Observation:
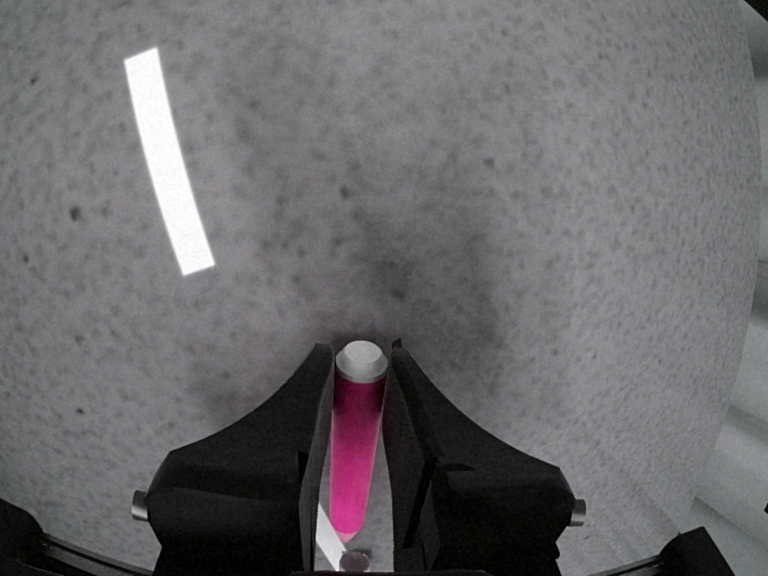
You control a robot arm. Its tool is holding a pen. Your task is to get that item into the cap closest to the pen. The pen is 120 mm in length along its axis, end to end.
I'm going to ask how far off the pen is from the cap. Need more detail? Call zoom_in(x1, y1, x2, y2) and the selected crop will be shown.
zoom_in(290, 466, 400, 576)
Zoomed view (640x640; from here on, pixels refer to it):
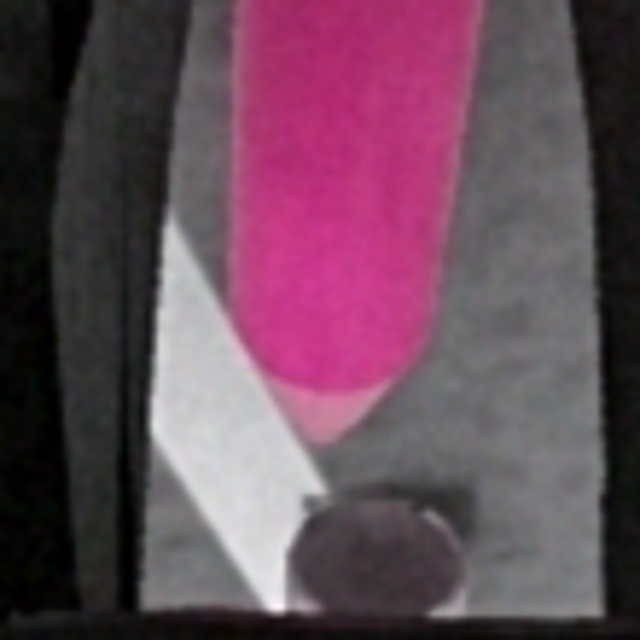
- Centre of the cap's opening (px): (377, 563)
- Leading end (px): (320, 430)
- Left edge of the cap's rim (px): (295, 557)
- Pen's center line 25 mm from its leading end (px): (332, 295)
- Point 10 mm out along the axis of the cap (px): (382, 502)
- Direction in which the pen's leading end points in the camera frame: [-0.11, 0.88, 0.47]

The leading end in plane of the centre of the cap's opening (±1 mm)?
No
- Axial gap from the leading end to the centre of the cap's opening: 16.9 mm
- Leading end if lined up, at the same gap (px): (385, 457)
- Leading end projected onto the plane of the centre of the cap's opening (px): (315, 536)
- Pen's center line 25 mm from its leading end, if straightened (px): (330, 244)

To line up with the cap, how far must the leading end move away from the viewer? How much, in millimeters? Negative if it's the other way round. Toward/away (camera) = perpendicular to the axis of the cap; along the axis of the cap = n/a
-2.6

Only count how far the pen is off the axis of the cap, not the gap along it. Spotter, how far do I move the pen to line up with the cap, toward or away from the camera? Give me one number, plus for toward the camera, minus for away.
+2.6 mm

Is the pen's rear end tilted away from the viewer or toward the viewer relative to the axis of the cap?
Toward

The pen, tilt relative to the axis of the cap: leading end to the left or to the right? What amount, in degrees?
Left, 1°

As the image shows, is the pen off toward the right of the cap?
No

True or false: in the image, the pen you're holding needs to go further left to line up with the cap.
False
